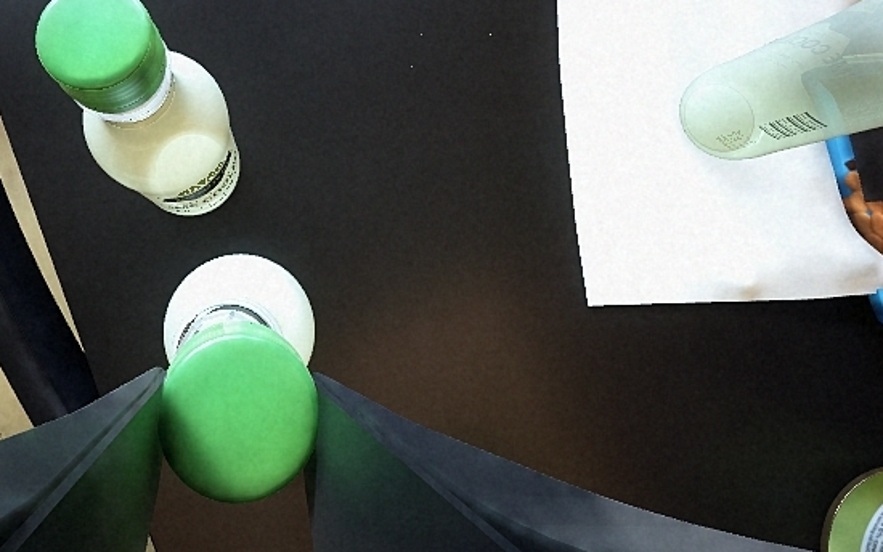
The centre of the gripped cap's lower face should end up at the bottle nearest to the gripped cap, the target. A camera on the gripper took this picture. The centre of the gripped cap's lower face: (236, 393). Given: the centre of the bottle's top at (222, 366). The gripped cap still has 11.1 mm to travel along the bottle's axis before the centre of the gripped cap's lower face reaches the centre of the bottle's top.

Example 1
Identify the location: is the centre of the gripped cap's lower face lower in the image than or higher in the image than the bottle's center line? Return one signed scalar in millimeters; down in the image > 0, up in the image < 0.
3
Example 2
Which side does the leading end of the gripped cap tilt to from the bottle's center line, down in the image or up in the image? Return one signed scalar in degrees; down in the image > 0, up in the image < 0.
0
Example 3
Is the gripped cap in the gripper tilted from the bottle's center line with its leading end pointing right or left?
Left
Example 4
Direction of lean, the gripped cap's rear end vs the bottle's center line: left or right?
Right
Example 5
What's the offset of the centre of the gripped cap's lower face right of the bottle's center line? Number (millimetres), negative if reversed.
3
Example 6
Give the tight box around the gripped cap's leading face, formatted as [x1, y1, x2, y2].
[164, 320, 307, 468]
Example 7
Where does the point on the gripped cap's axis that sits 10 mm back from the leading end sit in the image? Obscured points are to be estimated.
(238, 407)
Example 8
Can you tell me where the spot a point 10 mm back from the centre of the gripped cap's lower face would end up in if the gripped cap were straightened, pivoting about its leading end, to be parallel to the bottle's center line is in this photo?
(233, 406)
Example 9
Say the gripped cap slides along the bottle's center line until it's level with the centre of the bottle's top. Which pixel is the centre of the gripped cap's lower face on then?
(239, 381)
